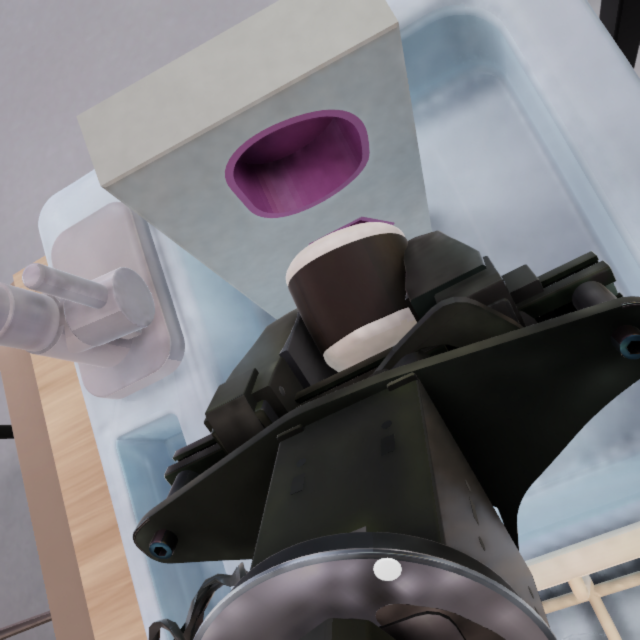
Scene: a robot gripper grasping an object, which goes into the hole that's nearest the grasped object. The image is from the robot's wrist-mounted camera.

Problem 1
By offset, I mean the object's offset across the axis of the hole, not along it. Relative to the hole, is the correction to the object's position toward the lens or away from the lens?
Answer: Away from the lens
